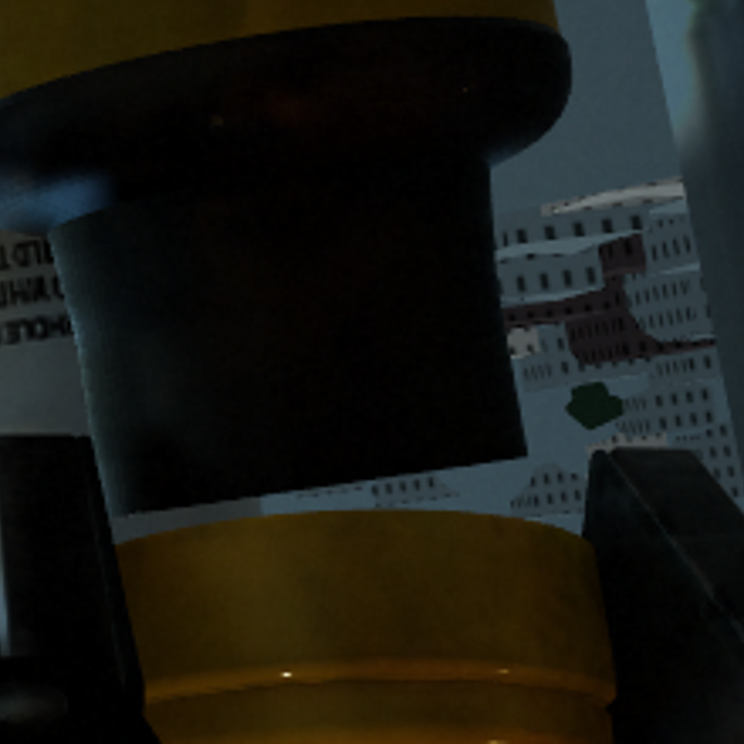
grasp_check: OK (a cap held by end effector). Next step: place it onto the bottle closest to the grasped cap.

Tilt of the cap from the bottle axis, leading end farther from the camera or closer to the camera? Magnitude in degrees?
farther, 15°

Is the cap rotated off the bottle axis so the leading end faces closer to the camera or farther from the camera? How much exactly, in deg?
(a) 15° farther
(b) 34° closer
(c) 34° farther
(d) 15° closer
a

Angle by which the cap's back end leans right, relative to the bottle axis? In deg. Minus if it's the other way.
-4

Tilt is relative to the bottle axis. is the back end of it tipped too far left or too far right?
left
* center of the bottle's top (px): [313, 489]
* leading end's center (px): [320, 579]
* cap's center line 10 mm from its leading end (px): [332, 717]
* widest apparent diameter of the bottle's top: 432 px
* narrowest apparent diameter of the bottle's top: 6 px
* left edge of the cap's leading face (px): [51, 597]
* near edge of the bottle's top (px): [314, 490]
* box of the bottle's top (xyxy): [101, 459, 529, 518]
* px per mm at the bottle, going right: 13.6
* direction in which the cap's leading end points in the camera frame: [-0.02, -0.91, 0.41]
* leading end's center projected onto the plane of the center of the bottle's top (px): [306, 490]
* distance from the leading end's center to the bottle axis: 0.6 mm
